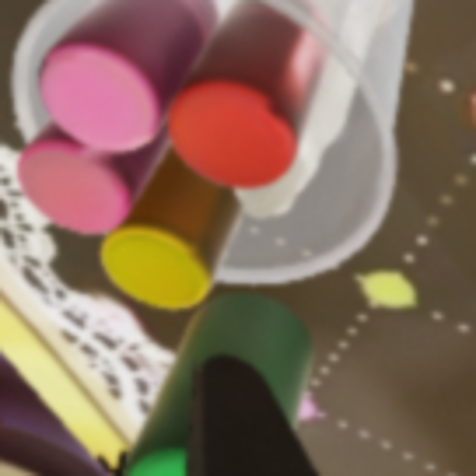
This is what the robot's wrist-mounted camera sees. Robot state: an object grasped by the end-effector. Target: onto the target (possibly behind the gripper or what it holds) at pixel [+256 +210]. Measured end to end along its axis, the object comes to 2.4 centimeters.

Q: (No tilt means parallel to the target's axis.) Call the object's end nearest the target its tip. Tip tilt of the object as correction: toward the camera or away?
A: As correction, the tip should be tilted 12.3° toward the camera.
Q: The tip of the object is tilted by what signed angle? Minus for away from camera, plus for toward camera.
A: -12.3°
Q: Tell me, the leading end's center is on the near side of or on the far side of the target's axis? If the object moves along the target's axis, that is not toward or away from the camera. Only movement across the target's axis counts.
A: Far side
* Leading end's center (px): (250, 345)
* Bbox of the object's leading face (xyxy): [190, 292, 313, 395]
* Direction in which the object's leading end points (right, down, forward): [0.19, -0.37, 0.91]
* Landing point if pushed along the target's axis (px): (281, 257)
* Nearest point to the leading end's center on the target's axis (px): (221, 295)
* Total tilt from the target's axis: 12.3°
